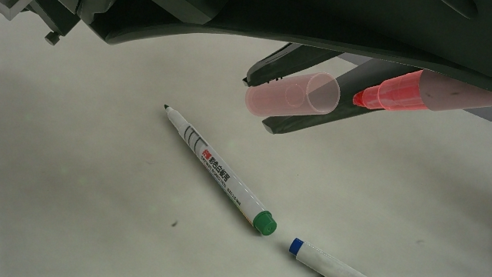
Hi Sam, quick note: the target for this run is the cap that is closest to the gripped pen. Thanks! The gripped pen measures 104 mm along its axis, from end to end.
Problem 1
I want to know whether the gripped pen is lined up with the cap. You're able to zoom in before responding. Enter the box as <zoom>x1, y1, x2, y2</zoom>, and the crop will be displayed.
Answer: <zoom>290, 0, 490, 200</zoom>
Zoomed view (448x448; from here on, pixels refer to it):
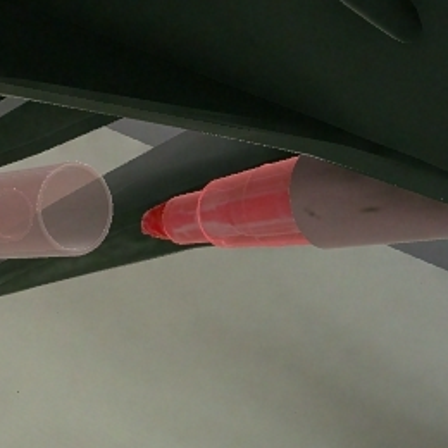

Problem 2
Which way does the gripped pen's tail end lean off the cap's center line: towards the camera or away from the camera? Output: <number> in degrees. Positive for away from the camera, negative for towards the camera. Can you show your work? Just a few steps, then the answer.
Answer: Leading end at (143, 223)
30 mm back along its center line: (352, 189)
If it were straight, that would be at (338, 211)
The difference has a component of 16.5 px away from the camera
At about 6.72 px/mm, that's 16.5 / 6.72 = 2.5 mm
Its tail end leans asin(2.5 / 30) = 5° that way, so its leading end points towards the camera
So: 5

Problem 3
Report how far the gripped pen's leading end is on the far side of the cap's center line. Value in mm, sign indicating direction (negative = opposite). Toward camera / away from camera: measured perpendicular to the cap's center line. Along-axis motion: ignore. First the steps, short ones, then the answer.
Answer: Leading end at (143, 223), cap at (75, 208)
Gap along the axis ≈ 4.9 mm
Pushed straight in, it lands at (119, 225)
Its miss has a component of 43.1 px away from the camera
Scale that way ≈ 6.0 px/mm
Offset = 43.1 / 6.0 = 7.2 mm
So: 7.2

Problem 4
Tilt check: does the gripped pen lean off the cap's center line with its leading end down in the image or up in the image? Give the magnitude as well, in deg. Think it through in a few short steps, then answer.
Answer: Leading end at (143, 223)
30 mm back along its center line: (352, 189)
If it were straight, that would be at (338, 211)
The difference has a component of 20.4 px up in the image
At about 9.72 px/mm, that's 20.4 / 9.72 = 2.1 mm
Its tail end leans asin(2.1 / 30) = 4° that way, so its leading end points down in the image
So: down, 4 deg

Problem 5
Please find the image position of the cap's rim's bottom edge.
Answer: (77, 249)

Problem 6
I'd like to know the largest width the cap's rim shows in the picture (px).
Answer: 81 px

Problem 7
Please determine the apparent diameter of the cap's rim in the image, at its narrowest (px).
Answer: 66 px

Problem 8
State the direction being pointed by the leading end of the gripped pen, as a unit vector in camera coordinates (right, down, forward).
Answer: [-0.50, 0.04, 0.87]

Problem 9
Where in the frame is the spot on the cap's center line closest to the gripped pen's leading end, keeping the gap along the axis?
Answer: (98, 206)
